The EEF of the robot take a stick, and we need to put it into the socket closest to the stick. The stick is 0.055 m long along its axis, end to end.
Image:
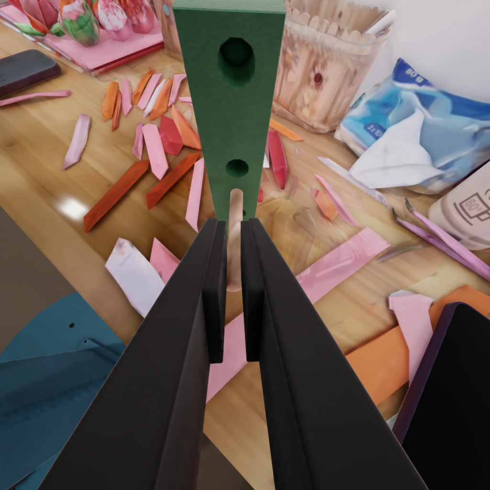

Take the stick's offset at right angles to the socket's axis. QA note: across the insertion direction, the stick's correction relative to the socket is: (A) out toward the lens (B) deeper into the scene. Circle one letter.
A
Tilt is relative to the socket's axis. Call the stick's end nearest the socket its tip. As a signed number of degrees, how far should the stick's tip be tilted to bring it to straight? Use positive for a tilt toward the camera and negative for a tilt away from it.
+8°
